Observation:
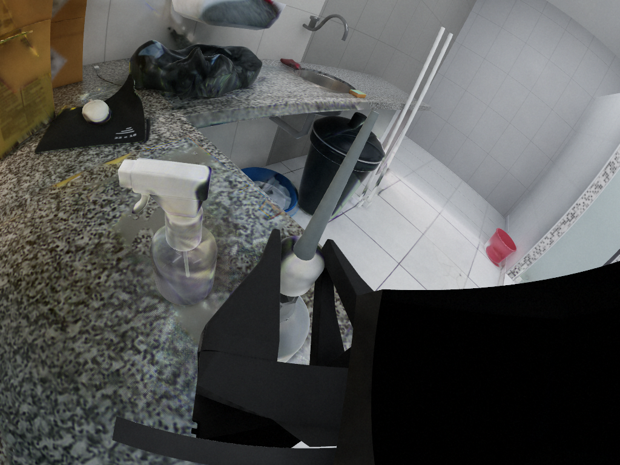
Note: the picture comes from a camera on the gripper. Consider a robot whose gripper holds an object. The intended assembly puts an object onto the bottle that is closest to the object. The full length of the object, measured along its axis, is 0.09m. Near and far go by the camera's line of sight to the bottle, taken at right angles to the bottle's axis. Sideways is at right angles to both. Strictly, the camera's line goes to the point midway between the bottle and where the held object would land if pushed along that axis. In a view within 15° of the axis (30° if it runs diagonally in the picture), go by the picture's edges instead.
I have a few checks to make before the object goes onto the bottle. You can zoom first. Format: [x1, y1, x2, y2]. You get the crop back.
[190, 120, 400, 330]
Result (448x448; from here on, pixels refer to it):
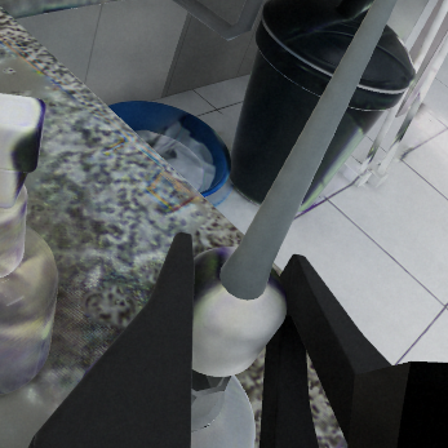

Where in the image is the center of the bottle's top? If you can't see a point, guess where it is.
(197, 360)

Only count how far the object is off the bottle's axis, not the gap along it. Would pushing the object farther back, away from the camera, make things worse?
Yes

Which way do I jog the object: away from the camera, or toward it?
toward

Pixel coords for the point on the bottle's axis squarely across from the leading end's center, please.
(204, 347)

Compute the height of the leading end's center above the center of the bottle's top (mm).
6

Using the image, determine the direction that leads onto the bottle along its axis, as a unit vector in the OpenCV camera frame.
[-0.34, 0.66, 0.67]

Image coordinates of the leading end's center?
(213, 331)

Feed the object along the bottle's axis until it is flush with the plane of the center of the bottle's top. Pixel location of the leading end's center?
(206, 344)

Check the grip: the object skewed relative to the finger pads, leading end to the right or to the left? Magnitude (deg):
0.1° right

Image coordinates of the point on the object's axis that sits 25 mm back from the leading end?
(246, 274)

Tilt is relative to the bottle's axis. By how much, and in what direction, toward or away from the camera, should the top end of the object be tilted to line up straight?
3.4° away from the camera

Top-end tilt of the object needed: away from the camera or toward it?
The top end needs tilting 3.4° away from the camera.

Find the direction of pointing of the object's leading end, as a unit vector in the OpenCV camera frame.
[-0.34, 0.61, 0.72]

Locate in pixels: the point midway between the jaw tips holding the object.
(233, 261)

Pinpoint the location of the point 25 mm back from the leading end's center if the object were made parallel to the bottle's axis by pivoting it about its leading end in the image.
(246, 269)

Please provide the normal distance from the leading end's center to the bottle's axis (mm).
6
